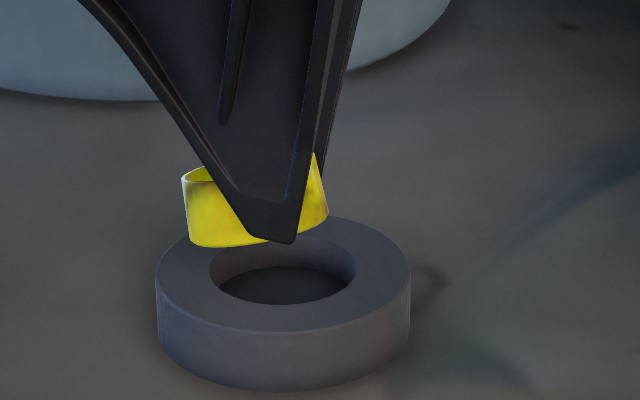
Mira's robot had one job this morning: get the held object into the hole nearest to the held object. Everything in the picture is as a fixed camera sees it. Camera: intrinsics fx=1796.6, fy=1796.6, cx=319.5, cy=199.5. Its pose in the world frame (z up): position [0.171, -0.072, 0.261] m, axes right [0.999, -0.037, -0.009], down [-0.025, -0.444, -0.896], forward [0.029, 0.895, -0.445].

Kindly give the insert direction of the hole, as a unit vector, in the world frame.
[0.00, 0.00, -1.00]
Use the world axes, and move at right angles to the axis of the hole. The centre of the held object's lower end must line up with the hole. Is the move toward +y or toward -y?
+y
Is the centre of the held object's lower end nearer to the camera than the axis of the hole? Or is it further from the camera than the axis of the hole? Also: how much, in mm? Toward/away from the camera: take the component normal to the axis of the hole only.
9.4 mm nearer
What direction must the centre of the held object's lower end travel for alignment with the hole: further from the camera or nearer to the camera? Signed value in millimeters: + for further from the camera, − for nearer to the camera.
9.4
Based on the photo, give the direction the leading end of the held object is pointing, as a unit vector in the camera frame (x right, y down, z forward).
[0.18, 0.96, 0.19]
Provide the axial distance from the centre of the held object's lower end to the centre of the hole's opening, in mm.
17.6
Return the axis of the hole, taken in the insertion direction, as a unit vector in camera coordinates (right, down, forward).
[0.01, 0.90, 0.44]
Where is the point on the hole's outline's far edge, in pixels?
(281, 234)
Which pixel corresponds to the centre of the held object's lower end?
(260, 228)
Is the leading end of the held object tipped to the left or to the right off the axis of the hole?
Right
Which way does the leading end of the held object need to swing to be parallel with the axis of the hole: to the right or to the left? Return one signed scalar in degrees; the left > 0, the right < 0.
9
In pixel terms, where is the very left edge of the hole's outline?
(208, 270)
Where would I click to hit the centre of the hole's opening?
(282, 268)
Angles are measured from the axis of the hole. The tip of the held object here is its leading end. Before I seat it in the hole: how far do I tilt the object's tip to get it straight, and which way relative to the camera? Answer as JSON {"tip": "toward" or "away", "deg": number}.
{"tip": "away", "deg": 15}
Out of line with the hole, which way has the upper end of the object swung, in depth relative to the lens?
Away from the lens
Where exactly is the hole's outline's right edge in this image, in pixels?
(356, 266)
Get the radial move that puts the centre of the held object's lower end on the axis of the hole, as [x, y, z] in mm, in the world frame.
[6.1, 9.4, 0.0]
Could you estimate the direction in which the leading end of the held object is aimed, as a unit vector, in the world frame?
[0.16, -0.26, -0.95]
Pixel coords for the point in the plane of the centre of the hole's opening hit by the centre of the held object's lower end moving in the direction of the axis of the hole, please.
(261, 284)
